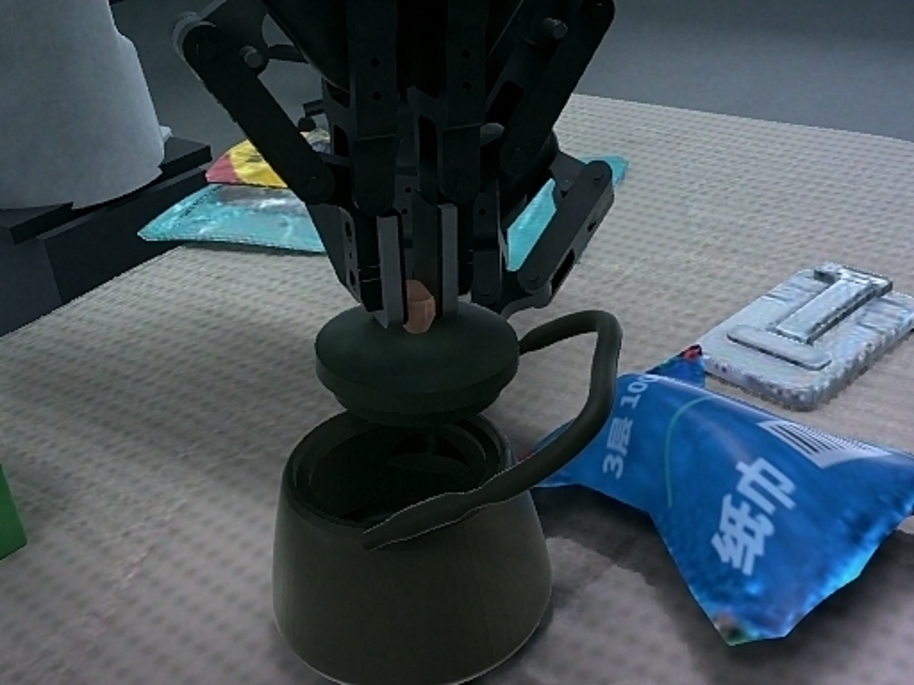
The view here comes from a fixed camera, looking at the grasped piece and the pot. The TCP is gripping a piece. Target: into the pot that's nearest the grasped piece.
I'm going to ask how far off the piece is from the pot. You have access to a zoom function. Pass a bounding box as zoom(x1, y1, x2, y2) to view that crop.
zoom(230, 235, 680, 685)
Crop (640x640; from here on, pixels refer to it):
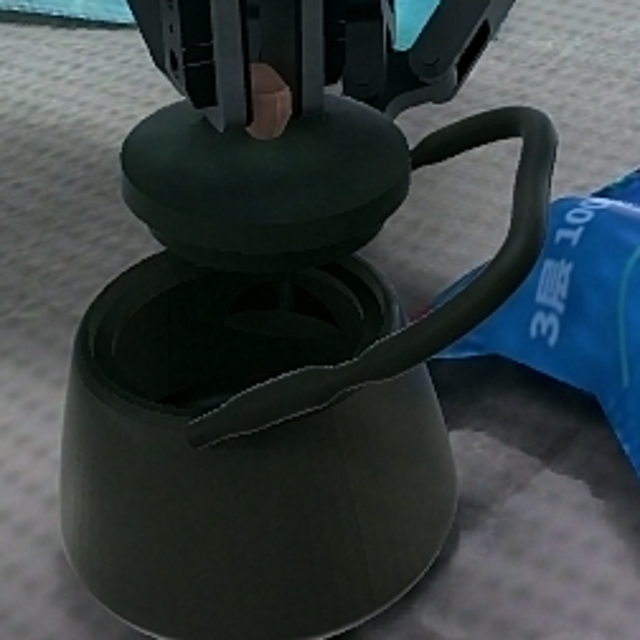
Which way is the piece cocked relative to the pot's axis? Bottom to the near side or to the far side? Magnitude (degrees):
1° to the near side
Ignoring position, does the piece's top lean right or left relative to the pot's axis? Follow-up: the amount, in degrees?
5° right
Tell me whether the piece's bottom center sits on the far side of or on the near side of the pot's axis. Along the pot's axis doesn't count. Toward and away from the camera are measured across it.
Far side
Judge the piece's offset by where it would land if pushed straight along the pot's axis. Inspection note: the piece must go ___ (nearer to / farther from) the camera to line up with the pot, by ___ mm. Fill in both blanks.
Nearer to, 8.3 mm
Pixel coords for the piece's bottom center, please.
(266, 206)
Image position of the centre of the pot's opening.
(236, 315)
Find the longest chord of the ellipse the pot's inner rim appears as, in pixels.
297
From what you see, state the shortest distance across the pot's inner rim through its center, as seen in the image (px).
173
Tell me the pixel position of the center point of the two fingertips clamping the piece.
(256, 79)
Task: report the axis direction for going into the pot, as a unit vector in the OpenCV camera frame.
[0.08, 0.86, 0.50]
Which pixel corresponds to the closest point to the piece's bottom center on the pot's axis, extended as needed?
(225, 230)
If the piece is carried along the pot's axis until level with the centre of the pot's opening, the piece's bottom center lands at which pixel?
(275, 290)
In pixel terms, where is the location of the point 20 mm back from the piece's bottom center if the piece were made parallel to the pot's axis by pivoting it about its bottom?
(257, 131)
